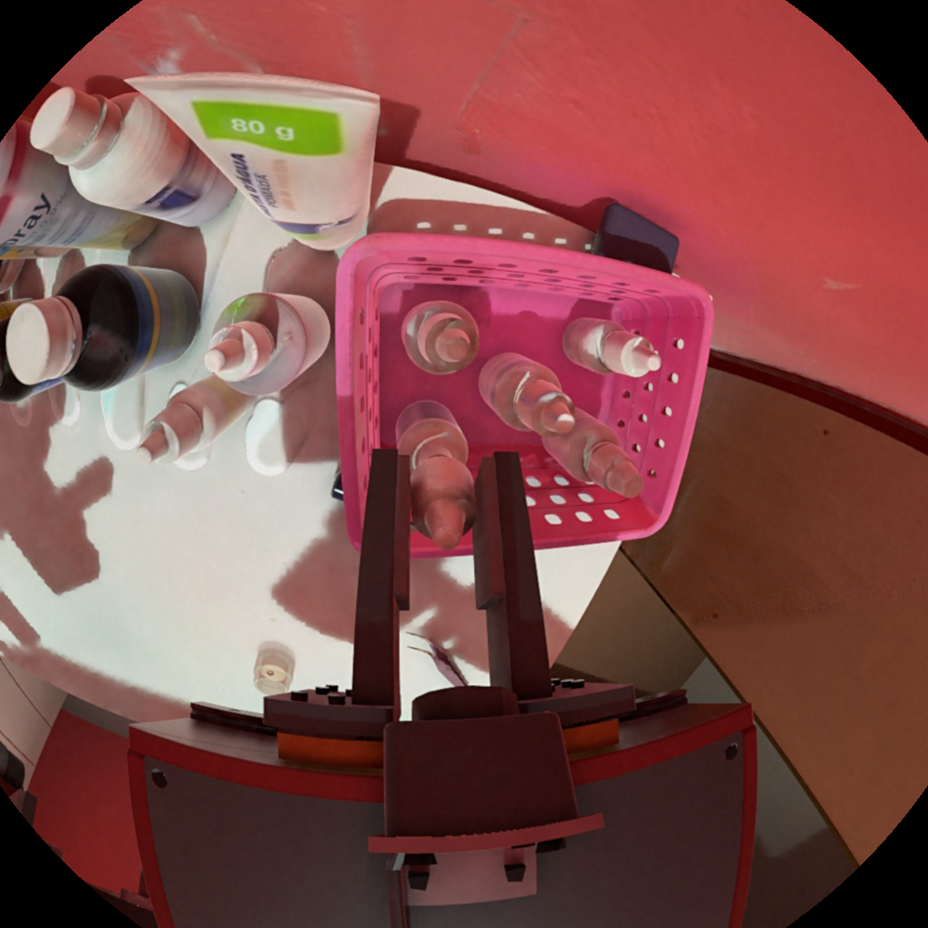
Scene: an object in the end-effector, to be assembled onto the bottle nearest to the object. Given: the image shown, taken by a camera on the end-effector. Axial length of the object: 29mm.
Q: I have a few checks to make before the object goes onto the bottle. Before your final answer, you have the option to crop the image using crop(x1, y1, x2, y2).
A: crop(330, 350, 530, 550)
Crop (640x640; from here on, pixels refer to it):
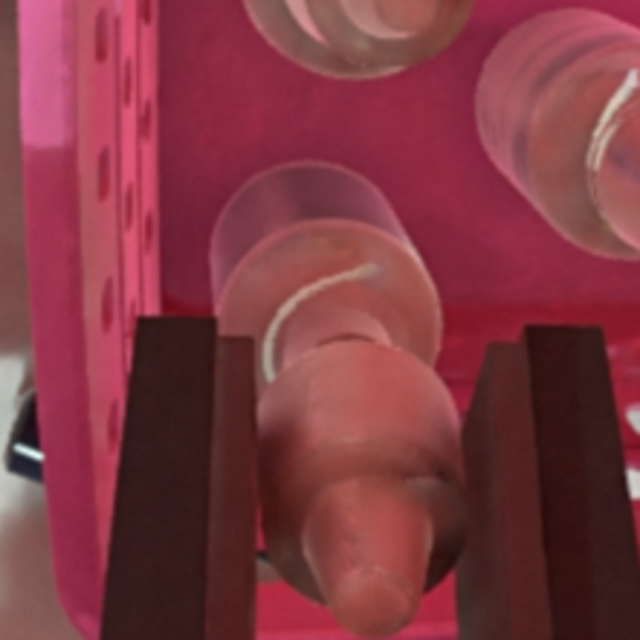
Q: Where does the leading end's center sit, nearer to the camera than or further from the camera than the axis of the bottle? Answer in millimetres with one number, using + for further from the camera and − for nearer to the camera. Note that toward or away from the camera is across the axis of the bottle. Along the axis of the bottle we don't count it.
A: -8.4
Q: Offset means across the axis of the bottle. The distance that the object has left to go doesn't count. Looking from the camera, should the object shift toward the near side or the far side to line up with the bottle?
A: Far side
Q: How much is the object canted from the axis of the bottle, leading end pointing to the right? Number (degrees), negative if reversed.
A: 5
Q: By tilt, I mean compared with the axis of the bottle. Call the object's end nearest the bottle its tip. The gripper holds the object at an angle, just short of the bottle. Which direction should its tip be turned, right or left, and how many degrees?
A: Left, 5 degrees
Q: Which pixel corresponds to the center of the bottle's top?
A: (346, 386)
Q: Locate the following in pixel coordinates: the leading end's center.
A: (355, 433)
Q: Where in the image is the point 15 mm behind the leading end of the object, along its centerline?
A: (364, 513)
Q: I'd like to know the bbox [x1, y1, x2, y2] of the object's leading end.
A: [251, 338, 457, 521]
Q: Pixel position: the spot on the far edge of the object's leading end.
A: (380, 518)
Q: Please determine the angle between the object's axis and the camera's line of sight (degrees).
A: 27
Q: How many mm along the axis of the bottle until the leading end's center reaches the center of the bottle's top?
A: 28.3 mm
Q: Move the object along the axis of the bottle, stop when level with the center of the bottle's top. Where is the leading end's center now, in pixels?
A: (323, 325)
